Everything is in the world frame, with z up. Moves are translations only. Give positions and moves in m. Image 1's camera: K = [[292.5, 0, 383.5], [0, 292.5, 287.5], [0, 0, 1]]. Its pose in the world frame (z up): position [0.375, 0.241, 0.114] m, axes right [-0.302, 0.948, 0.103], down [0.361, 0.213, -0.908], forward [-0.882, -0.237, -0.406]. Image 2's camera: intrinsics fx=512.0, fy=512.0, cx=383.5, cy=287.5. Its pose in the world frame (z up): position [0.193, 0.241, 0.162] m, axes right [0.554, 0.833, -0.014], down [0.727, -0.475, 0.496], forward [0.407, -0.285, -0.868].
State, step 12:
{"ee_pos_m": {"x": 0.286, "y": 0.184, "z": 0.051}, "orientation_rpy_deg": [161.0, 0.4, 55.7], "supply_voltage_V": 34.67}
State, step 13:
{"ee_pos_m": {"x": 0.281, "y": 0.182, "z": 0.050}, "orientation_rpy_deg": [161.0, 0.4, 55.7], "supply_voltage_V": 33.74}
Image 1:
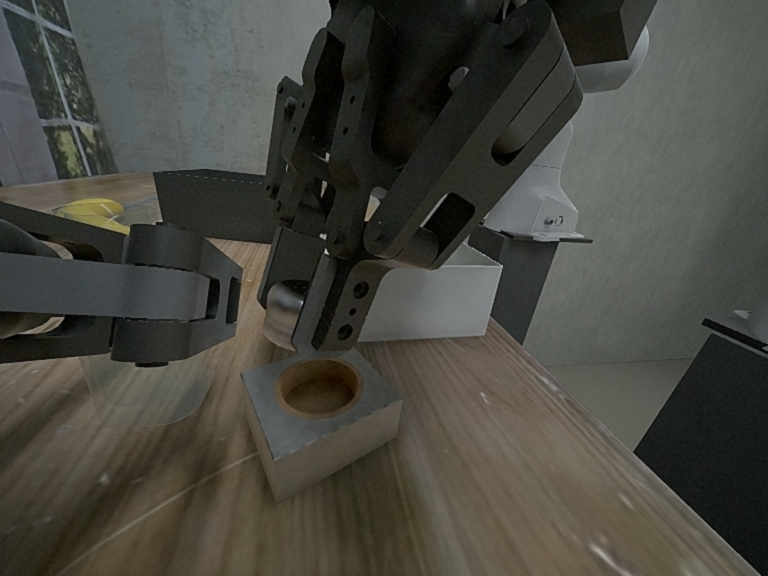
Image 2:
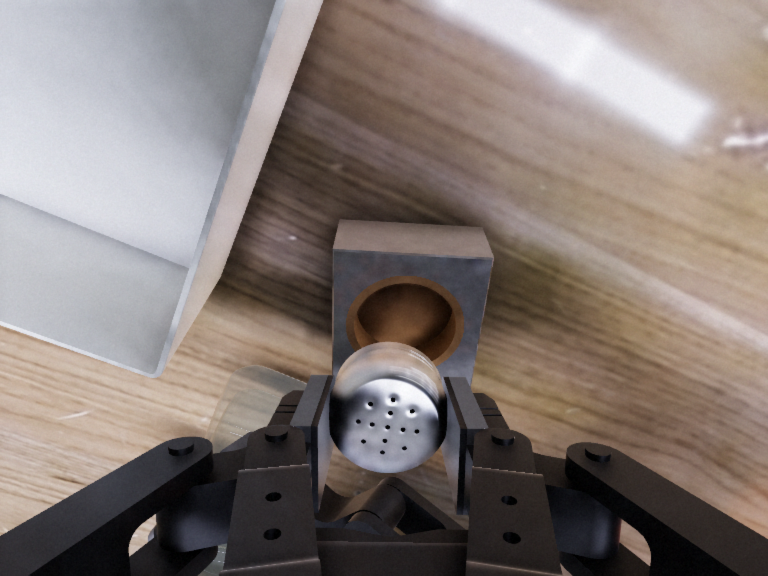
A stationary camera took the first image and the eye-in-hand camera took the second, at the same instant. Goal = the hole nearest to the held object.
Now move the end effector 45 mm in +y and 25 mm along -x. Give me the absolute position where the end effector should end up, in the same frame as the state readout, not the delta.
{"x": 0.256, "y": 0.227, "z": 0.050}
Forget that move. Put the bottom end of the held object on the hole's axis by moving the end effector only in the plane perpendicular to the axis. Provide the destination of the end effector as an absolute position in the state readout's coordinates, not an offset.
{"x": 0.279, "y": 0.190, "z": 0.050}
